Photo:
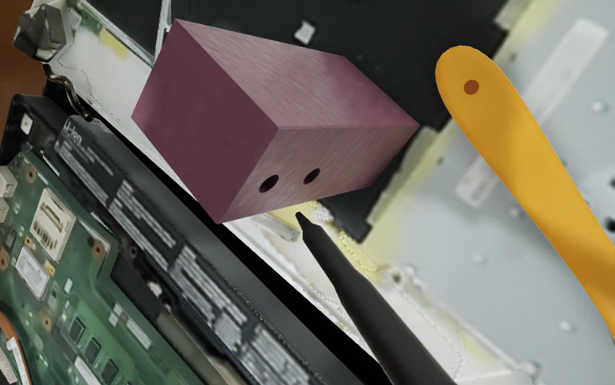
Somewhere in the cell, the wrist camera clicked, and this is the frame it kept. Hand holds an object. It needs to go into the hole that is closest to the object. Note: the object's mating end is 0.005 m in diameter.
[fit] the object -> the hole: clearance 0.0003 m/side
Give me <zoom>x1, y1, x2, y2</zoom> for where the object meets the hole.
<zoom>170, 140, 380, 350</zoom>
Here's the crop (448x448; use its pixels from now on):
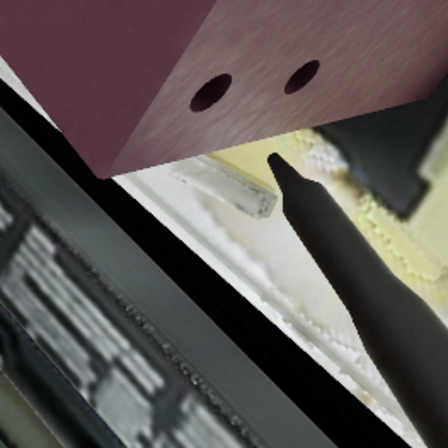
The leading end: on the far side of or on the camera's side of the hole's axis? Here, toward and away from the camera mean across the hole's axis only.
camera's side
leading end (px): [272, 158]
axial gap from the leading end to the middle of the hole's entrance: 10.9 mm
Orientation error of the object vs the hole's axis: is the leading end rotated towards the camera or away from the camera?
away
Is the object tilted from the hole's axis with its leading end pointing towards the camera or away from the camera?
away
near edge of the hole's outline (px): [203, 84]
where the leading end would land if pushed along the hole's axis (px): [206, 83]
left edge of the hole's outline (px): [190, 111]
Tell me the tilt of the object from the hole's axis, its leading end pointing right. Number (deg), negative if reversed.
4
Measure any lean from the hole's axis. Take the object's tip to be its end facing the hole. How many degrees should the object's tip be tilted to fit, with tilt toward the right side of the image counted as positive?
-4°
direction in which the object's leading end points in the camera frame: [-0.45, -0.56, 0.70]
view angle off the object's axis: 47 degrees
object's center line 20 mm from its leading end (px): [372, 294]
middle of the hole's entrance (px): [211, 93]
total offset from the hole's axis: 2.7 mm
